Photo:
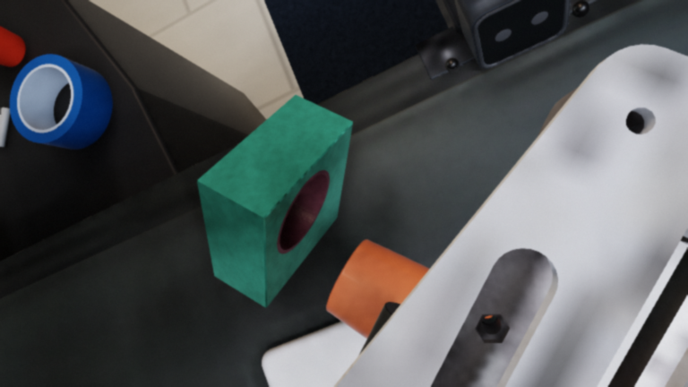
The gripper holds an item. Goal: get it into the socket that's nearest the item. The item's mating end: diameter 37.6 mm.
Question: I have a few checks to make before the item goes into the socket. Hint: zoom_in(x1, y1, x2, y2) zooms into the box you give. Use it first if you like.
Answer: zoom_in(190, 50, 490, 350)
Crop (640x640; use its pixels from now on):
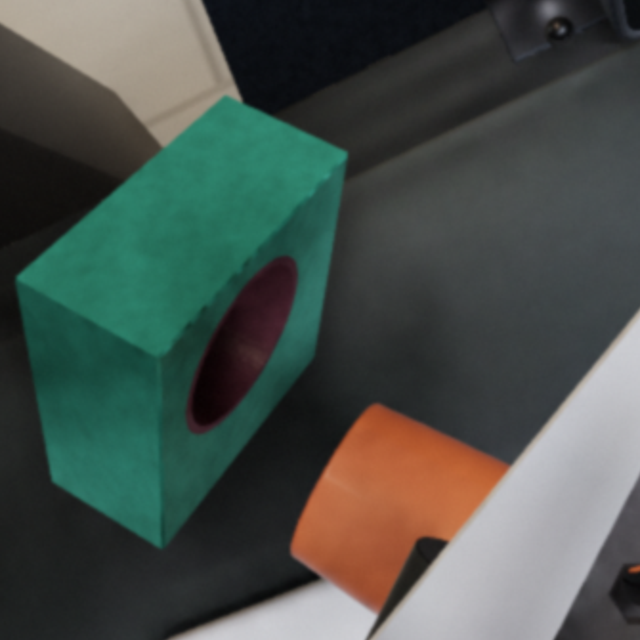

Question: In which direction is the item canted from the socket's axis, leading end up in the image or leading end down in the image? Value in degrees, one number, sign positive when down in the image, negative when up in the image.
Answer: -1

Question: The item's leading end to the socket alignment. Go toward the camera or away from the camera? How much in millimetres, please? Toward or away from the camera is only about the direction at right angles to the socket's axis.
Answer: Away, 8.1 mm

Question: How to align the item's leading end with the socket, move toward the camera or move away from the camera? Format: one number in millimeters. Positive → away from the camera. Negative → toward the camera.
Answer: +8.1

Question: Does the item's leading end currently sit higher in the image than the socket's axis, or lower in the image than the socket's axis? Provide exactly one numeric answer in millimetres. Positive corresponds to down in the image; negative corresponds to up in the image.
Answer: +14.9

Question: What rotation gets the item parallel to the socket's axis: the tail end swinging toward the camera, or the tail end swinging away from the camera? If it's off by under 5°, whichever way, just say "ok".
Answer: ok

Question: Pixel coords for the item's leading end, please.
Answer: x=335, y=478

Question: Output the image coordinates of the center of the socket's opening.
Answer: x=244, y=345

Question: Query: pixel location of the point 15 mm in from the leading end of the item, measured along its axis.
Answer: x=401, y=516

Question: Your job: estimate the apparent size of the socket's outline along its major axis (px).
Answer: 182 px

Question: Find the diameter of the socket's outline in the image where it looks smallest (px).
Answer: 56 px

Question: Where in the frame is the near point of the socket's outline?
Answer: x=219, y=327

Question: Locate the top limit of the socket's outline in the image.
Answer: x=289, y=266

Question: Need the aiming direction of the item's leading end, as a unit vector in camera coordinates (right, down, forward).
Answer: [-0.86, -0.45, 0.24]

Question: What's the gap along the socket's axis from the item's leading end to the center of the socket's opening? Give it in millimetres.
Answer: 32.5 mm

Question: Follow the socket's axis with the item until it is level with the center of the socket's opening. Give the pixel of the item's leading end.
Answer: x=199, y=401
